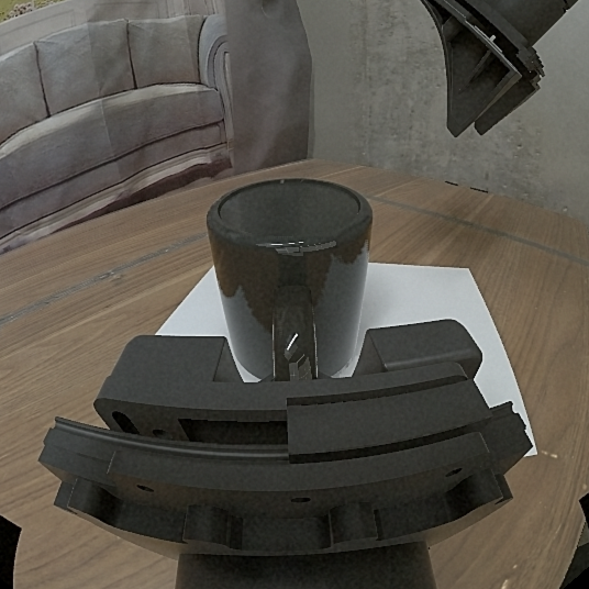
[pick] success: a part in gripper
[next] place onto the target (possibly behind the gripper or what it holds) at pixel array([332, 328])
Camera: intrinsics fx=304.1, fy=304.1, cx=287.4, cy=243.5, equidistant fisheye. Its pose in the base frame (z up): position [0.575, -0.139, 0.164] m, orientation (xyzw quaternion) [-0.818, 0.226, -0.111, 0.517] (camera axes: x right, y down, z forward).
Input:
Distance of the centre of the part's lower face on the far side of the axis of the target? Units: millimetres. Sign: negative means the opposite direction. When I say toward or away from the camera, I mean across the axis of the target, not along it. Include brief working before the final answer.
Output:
Leading end at [294, 335], target at [332, 328]
Gap along the axis ≈ 5.7 mm
Pushed straight on, it lands at [294, 341]
Its miss has a component of 12.2 px towards the camera
Scale that way ≈ 0.89 px/mm
Offset = 12.2 / 0.89 = 13.7 mm
=> -13.7
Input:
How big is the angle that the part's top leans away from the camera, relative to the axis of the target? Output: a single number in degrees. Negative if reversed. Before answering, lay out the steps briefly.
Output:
If it were straight, the part would be seen about 47° from end-on
It's seen about 42° from end-on
Its top leans 47 - 42 = 5° towards the camera, so its leading end points away from the camera
=> -5
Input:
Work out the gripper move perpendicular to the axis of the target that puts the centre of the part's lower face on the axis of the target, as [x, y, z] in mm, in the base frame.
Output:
[31.9, -4.2, 0.0]
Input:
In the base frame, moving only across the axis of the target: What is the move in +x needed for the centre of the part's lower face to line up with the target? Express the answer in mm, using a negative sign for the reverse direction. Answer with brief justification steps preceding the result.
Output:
Move right ≈ 29.2 mm, along [0.84, -0.54, 0.00]
Move away from the camera ≈ 13.7 mm, along [0.54, 0.84, 0.00]
x: 29.2 × 0.84 + 13.7 × 0.54 = 31.9 mm
=> +31.9
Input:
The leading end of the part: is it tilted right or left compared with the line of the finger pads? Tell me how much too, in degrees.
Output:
0°
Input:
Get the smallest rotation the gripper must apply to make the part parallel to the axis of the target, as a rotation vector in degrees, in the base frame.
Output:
[-4, 1, 0]
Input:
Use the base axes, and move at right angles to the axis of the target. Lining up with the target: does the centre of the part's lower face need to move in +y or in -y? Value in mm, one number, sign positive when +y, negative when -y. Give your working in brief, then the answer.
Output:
Move right ≈ 29.2 mm, along [0.84, -0.54, 0.00]
Move away from the camera ≈ 13.7 mm, along [0.54, 0.84, 0.00]
y: 29.2 × -0.54 + 13.7 × 0.84 = -4.3 mm
=> -4.3
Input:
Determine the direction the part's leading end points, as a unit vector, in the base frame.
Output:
[0.02, 0.07, -1.00]
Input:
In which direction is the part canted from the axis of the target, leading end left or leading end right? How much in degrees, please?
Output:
1° left
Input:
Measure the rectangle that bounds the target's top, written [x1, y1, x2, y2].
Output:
[107, 252, 537, 454]
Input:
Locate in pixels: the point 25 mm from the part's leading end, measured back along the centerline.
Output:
[293, 311]
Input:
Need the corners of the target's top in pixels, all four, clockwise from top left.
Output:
[224, 252], [468, 268], [537, 454], [107, 394]
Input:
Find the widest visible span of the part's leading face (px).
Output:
124
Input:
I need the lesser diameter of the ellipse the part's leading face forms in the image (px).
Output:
91
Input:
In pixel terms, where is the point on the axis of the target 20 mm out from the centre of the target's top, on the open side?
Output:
[333, 308]
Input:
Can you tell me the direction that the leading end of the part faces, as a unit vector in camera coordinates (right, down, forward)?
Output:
[0.04, 0.86, 0.50]
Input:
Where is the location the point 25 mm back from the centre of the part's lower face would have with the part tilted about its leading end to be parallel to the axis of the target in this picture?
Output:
[292, 309]
